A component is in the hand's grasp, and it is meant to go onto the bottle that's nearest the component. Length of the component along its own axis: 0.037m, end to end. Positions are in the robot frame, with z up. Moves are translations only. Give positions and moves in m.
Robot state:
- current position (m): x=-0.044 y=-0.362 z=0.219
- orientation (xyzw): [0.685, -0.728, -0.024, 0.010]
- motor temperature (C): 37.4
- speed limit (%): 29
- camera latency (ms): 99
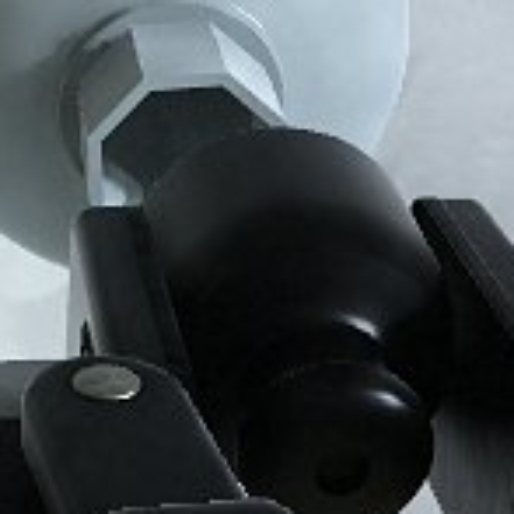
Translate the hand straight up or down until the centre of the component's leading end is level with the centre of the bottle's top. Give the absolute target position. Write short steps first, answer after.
Now at x=-0.044 y=-0.362 z=0.219
Move by x=0.000 y=0.000 z=-0.021
x: -0.044 + 0.000 = -0.044
y: -0.362 + 0.000 = -0.362
z: 0.219 - 0.021 = 0.198
Answer: x=-0.044 y=-0.362 z=0.198
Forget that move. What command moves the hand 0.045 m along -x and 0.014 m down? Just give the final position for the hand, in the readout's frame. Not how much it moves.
x=-0.089 y=-0.362 z=0.205
